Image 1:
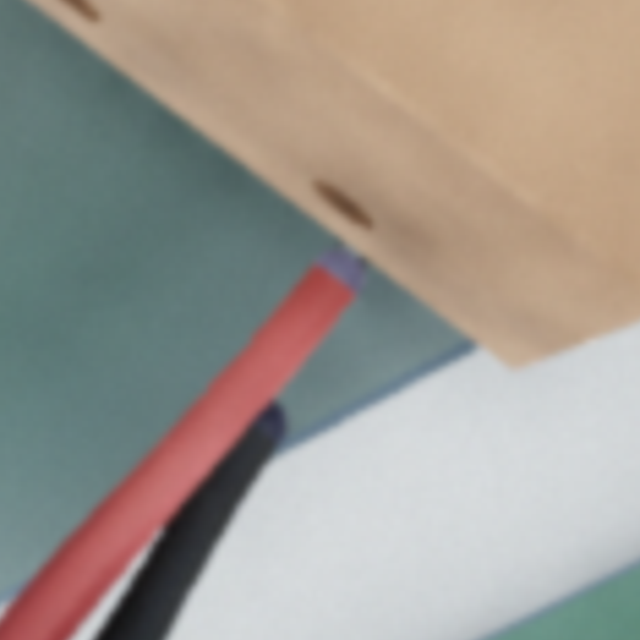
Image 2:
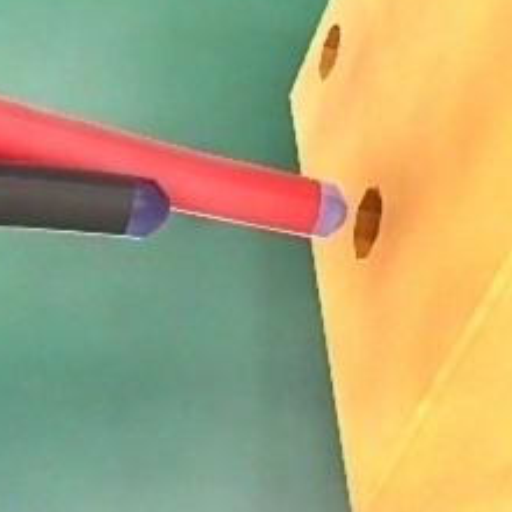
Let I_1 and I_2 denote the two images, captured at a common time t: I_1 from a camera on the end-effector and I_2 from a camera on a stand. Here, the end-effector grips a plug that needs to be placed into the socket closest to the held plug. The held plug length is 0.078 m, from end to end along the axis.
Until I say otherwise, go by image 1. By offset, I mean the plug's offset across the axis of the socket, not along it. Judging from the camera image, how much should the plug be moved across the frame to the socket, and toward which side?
3.7 mm toward the left
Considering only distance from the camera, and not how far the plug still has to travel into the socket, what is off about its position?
It is too close to the camera
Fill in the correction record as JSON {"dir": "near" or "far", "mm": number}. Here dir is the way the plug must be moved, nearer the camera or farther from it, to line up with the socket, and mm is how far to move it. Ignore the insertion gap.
{"dir": "far", "mm": 3.3}
